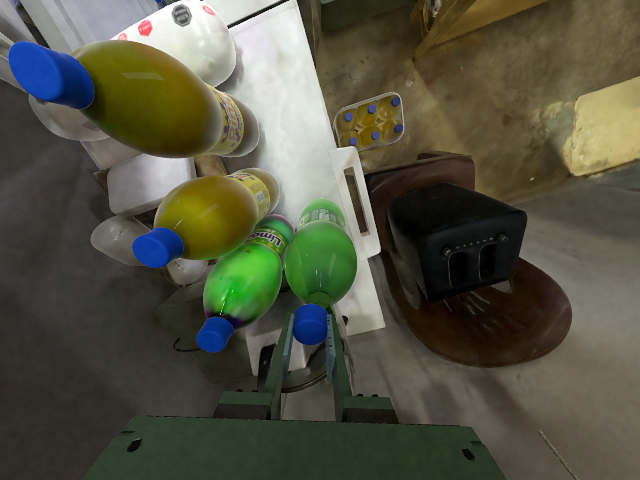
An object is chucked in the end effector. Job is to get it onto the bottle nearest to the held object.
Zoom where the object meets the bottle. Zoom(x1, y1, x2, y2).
zoom(280, 260, 380, 360)
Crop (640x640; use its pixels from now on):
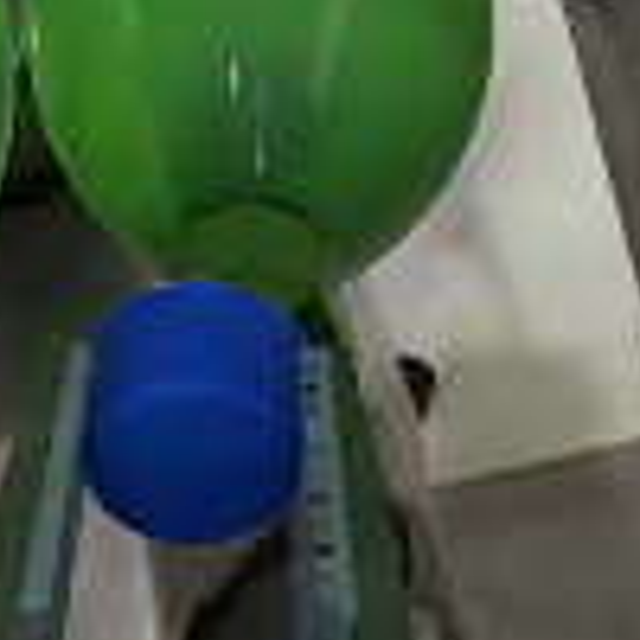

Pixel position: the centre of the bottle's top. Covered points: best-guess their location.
[253, 335]

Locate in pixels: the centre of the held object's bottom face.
[198, 367]

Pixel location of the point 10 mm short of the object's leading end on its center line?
[195, 421]

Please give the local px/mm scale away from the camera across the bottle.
5.4

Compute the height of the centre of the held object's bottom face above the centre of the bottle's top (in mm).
4.6

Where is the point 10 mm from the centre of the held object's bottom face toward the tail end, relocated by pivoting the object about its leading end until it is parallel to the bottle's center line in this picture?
[194, 420]

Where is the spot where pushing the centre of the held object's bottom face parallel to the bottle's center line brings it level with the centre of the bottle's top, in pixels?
[200, 344]
